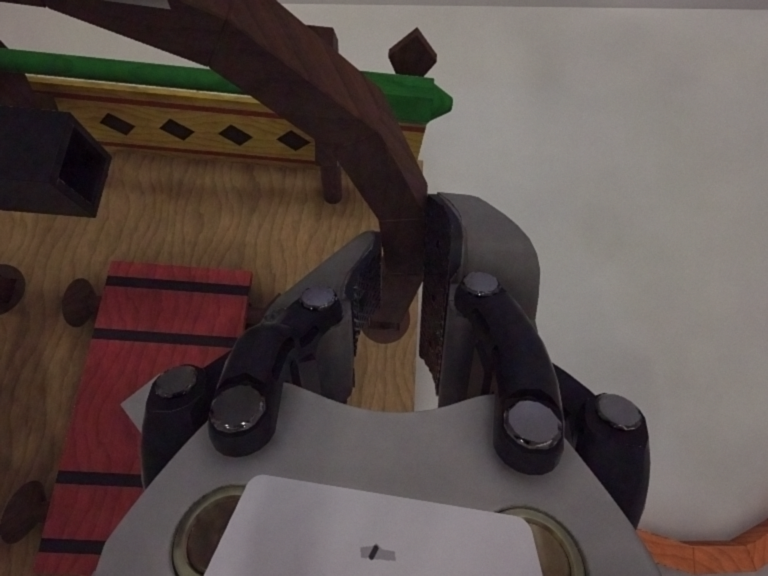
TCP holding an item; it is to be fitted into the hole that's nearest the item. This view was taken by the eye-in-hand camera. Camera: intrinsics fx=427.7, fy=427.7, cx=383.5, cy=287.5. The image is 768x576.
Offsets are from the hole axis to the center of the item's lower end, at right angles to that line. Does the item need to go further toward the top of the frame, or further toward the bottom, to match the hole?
Further toward the top

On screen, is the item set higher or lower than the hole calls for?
lower

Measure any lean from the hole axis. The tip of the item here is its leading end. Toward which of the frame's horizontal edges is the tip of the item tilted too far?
Toward the bottom edge

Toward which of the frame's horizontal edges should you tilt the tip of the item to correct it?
Toward the top edge
